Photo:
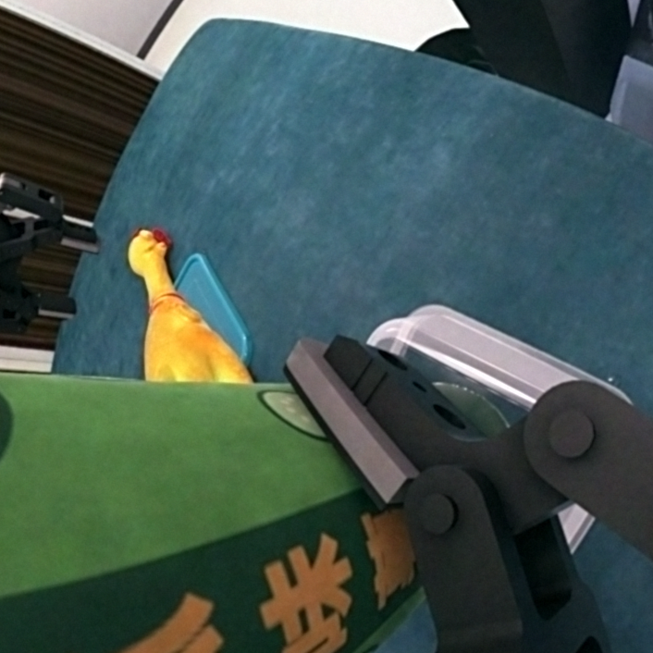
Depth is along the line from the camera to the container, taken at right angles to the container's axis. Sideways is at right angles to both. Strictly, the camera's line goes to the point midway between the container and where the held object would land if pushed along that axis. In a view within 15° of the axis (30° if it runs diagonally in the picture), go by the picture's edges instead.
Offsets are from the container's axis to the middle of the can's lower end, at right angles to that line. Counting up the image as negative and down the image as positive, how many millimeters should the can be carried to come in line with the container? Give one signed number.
-1.5 mm

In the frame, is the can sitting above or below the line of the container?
Below

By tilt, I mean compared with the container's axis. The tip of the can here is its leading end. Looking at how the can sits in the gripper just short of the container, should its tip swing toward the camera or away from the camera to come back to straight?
Its tip should swing 4.6° toward the camera.

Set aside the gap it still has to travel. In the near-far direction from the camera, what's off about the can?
It's too near the camera.

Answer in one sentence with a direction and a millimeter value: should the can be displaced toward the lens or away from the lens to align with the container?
It should be displaced 3.6 mm away from the lens.

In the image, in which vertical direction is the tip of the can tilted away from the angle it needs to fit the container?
Up

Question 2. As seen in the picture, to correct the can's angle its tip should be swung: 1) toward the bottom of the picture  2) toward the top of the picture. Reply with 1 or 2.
1

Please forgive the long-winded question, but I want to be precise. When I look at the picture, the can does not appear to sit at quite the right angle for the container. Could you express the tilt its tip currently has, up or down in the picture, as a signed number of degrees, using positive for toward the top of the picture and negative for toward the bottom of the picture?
+1.7°
